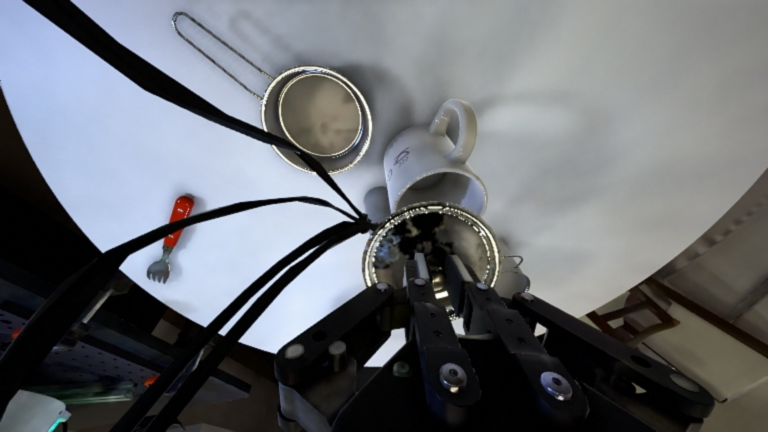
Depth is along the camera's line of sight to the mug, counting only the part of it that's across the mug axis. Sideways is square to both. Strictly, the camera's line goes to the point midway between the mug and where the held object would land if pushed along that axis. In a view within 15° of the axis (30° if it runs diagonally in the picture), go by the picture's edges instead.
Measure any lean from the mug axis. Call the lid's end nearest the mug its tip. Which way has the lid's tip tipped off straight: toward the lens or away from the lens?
Away from the lens, by 21°.

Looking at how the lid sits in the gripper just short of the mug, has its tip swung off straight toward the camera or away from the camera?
Its tip has swung 21° away from the camera.

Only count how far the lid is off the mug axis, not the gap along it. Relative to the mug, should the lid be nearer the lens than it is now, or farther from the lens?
Nearer

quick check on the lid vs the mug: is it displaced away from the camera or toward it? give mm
away from the camera, 3.6 mm

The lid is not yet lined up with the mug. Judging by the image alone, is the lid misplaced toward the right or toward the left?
Toward the left
